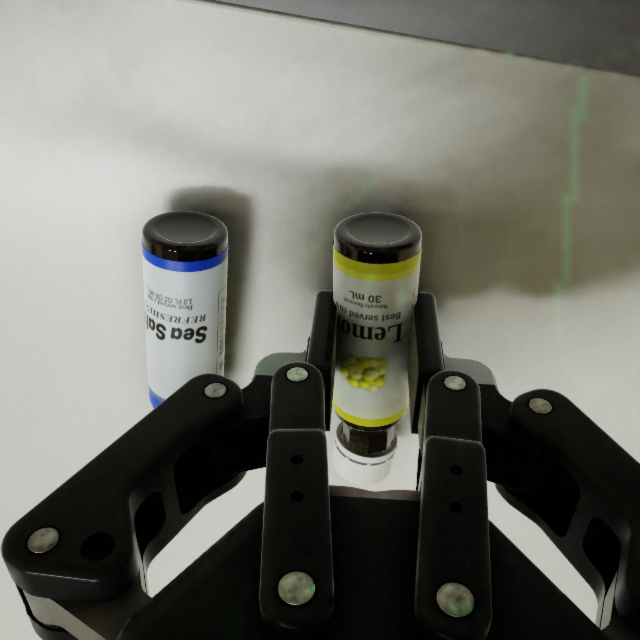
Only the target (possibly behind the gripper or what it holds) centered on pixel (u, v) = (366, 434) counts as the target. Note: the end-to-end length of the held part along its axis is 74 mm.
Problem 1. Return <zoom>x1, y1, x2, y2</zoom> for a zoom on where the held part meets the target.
<zoom>250, 290, 450, 490</zoom>
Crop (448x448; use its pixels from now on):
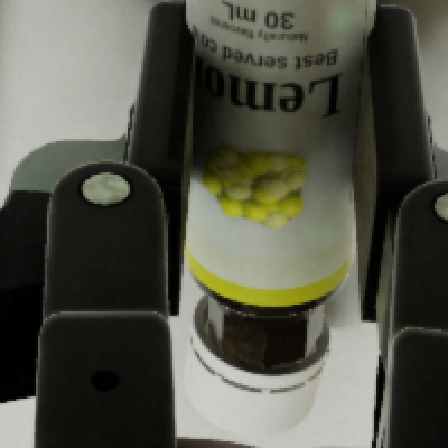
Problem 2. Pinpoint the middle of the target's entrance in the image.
(262, 324)
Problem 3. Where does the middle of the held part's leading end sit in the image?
(264, 327)
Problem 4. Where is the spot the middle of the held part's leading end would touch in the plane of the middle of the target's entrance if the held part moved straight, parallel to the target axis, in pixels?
(262, 339)
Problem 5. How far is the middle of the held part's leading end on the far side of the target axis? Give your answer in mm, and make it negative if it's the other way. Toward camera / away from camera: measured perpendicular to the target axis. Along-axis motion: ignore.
-3.0
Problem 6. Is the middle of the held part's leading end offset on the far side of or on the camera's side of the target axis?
Camera's side
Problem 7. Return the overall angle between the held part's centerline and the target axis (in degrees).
6.6°
